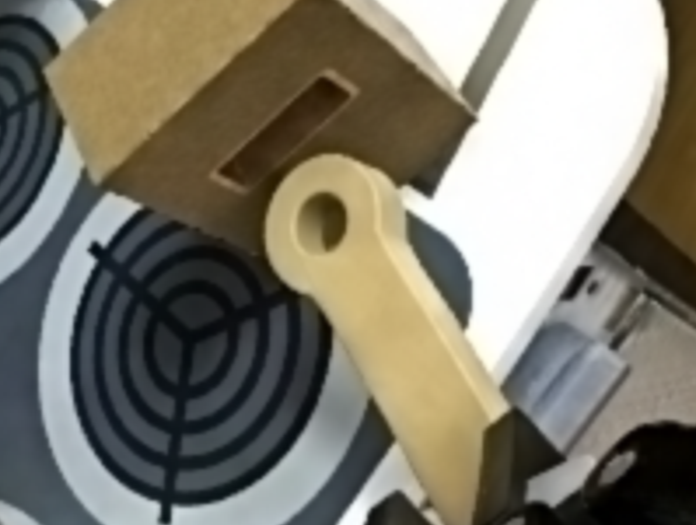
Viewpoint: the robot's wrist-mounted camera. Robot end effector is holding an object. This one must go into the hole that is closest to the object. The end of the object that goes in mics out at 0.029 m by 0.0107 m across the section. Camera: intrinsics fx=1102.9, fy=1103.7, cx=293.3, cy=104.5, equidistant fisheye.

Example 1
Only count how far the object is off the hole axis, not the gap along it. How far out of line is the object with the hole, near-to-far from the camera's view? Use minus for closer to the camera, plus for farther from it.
+4 mm

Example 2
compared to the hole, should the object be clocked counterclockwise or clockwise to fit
clockwise

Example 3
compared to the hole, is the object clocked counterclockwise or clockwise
counterclockwise

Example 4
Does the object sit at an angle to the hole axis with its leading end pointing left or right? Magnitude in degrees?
right, 0.8 deg

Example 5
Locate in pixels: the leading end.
[302, 177]

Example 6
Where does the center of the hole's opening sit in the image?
[284, 133]

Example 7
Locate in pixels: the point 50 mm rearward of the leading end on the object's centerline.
[416, 366]

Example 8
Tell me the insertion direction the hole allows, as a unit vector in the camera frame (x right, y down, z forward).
[-0.44, -0.67, 0.60]

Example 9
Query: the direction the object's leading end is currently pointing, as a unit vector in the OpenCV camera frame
[-0.42, -0.67, 0.62]

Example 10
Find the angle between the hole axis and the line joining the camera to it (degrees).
54.2 deg

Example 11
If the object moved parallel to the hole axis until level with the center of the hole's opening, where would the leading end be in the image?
[282, 146]
